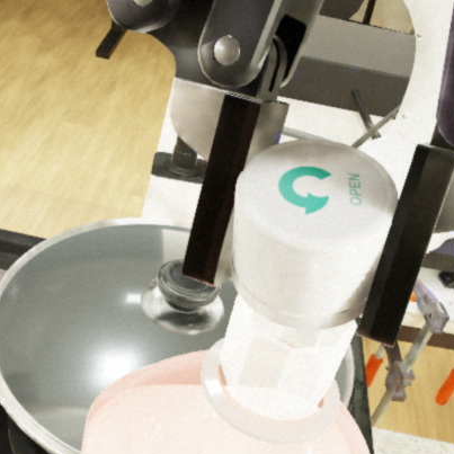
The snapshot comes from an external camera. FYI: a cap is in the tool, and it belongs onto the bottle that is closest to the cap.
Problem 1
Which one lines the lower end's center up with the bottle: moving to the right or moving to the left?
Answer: right

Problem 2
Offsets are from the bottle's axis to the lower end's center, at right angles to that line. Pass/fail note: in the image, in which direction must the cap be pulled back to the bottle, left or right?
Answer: Right

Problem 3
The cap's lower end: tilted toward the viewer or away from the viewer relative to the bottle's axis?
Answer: away

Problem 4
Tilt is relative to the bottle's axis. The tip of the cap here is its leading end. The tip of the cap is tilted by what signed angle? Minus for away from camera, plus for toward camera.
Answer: -13°

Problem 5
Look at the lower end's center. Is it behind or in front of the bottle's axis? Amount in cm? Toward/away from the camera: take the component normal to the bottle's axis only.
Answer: behind, 0.54 cm

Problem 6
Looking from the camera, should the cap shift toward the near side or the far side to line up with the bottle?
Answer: Near side
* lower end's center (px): (304, 270)
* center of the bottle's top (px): (296, 309)
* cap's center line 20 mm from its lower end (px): (315, 199)
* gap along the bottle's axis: 0.65 cm
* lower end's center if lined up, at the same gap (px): (305, 286)
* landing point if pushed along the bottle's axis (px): (296, 292)
